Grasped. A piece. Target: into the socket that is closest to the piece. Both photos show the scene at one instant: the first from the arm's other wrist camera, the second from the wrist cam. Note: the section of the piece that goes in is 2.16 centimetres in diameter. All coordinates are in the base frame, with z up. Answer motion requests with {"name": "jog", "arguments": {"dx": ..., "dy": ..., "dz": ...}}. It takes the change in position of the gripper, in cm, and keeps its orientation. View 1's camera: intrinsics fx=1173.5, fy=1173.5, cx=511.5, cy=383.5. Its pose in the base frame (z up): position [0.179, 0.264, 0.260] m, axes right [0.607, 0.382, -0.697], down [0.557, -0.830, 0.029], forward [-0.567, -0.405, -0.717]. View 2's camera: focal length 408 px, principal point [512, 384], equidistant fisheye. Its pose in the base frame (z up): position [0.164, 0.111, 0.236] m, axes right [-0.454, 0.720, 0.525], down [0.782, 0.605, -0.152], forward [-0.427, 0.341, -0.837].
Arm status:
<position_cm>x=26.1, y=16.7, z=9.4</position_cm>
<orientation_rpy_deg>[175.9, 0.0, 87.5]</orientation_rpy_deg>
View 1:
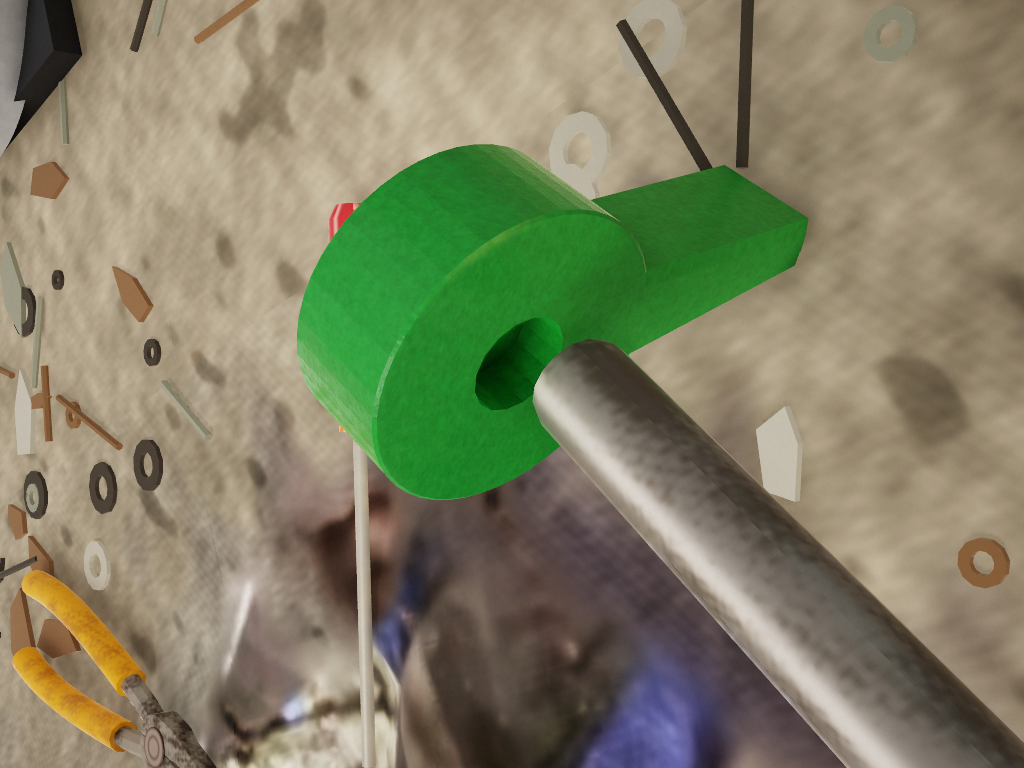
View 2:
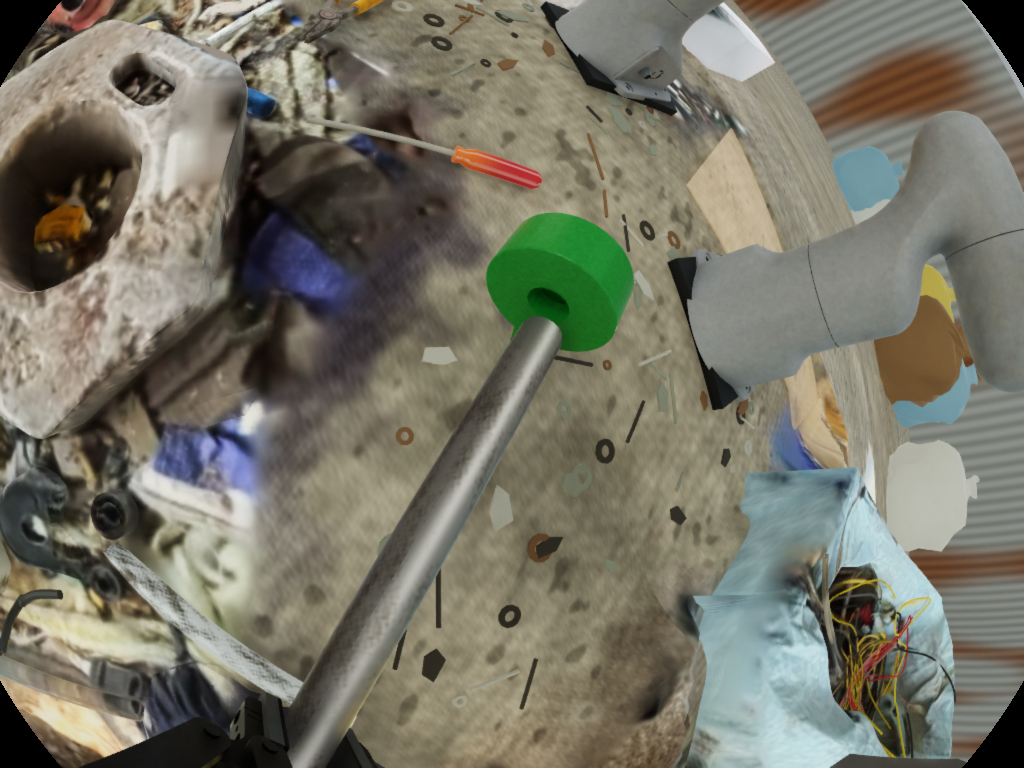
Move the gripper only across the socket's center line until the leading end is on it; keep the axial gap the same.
{"name": "jog", "arguments": {"dx": 0.0, "dy": -0.5, "dz": 0.1}}

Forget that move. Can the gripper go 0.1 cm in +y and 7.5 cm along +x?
{"name": "jog", "arguments": {"dx": 7.5, "dy": 0.1, "dz": 0.0}}
